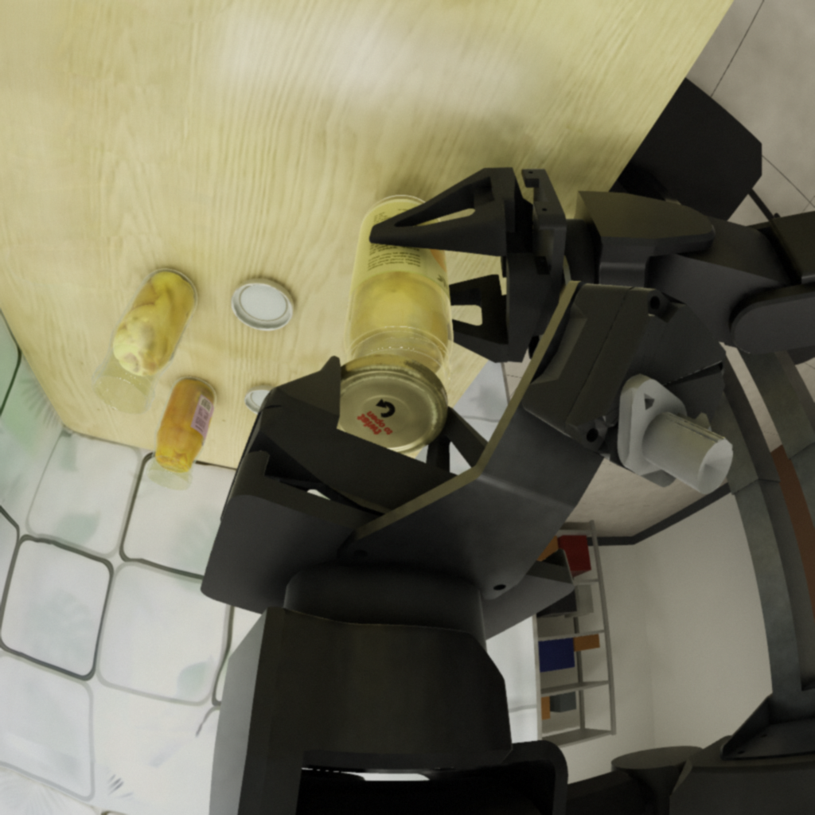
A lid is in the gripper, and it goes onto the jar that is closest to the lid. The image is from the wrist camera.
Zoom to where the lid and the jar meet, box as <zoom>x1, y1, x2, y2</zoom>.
<zoom>260, 260, 500, 500</zoom>
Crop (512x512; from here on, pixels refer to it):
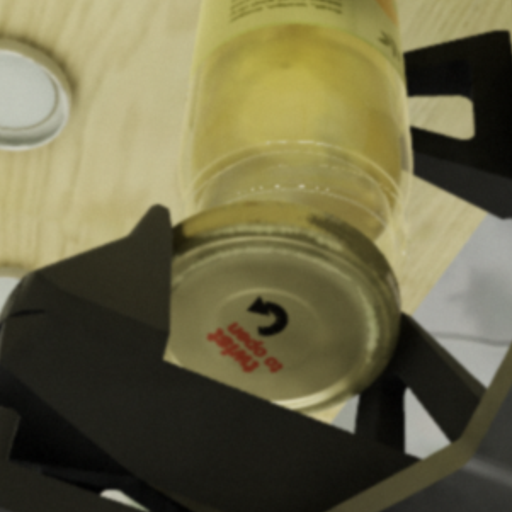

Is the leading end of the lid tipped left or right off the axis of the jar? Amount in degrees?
right, 1 deg

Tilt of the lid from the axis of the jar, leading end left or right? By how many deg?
right, 1 deg

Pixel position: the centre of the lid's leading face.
(267, 307)

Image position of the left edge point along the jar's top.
(177, 258)

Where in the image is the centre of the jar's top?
(292, 262)

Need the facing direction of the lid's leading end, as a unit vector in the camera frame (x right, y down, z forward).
[0.01, -0.68, 0.74]

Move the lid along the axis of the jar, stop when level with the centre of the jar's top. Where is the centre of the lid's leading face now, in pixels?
(269, 261)

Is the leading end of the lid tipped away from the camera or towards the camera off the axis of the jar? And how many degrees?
away, 13 deg

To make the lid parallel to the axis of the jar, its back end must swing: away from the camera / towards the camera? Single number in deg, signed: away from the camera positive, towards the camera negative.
13

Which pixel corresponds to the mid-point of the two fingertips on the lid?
(273, 282)

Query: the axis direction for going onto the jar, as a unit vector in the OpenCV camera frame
[0.01, -0.82, 0.57]

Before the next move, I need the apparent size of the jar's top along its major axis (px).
231 px

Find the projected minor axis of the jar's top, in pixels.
142 px

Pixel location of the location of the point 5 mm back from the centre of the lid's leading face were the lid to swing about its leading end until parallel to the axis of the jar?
(266, 326)
